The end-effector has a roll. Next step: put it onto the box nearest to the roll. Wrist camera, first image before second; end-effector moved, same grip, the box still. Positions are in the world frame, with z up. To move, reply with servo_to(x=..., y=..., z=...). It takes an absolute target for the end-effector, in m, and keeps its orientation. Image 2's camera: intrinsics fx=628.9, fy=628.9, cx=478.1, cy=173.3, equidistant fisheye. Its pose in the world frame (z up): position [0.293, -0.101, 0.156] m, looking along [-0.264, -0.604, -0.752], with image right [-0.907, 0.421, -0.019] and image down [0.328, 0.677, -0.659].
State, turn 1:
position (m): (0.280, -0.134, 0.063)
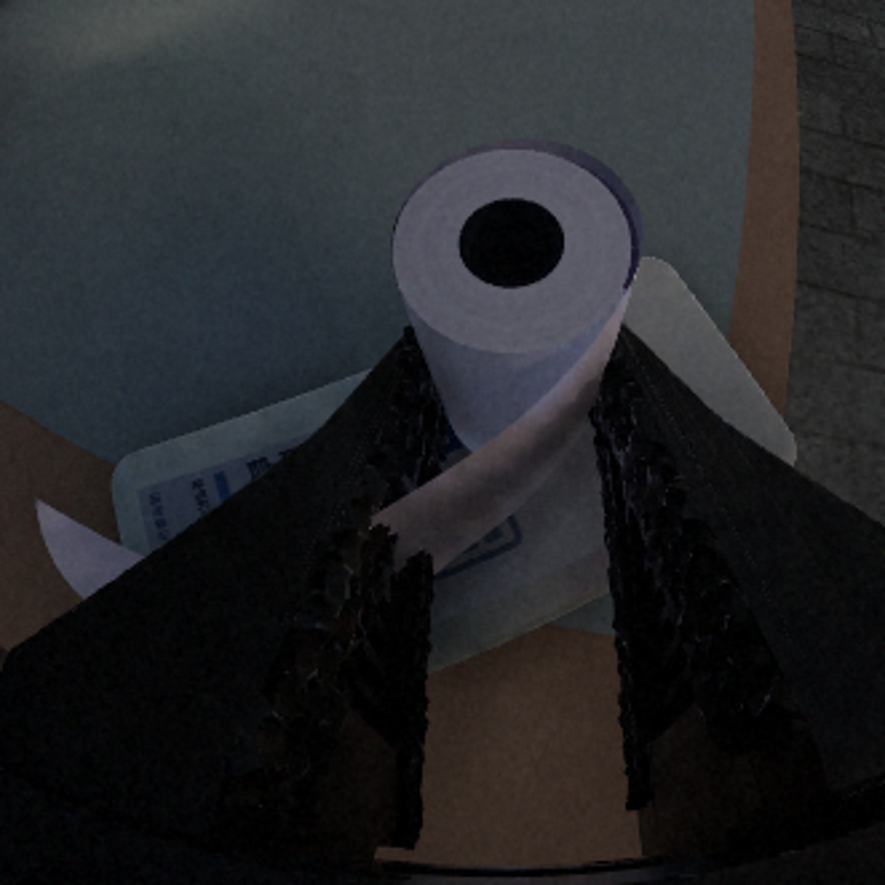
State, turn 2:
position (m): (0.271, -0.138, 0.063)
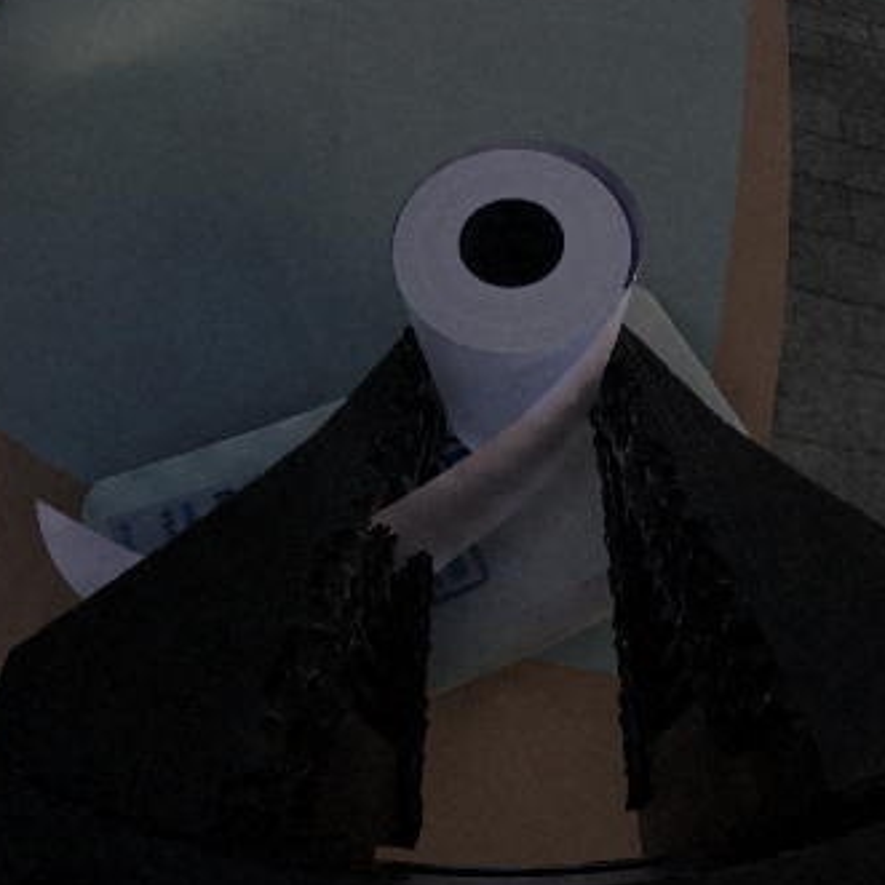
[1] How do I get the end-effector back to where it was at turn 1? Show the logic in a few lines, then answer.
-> Now at (0.271, -0.138, 0.063)
Move by (0.009, 0.004, 0.000)
x: 0.271 + 0.009 = 0.280
y: -0.138 + 0.004 = -0.134
z: 0.063 + 0.000 = 0.063
So: servo_to(x=0.280, y=-0.134, z=0.063)
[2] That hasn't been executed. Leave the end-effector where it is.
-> servo_to(x=0.271, y=-0.138, z=0.063)
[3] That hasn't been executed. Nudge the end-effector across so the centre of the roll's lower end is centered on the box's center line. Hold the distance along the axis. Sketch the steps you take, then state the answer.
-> Now at (0.271, -0.138, 0.063)
Move by (0.006, 0.001, 0.000)
x: 0.271 + 0.006 = 0.277
y: -0.138 + 0.001 = -0.137
z: 0.063 + 0.000 = 0.063
So: servo_to(x=0.277, y=-0.137, z=0.063)
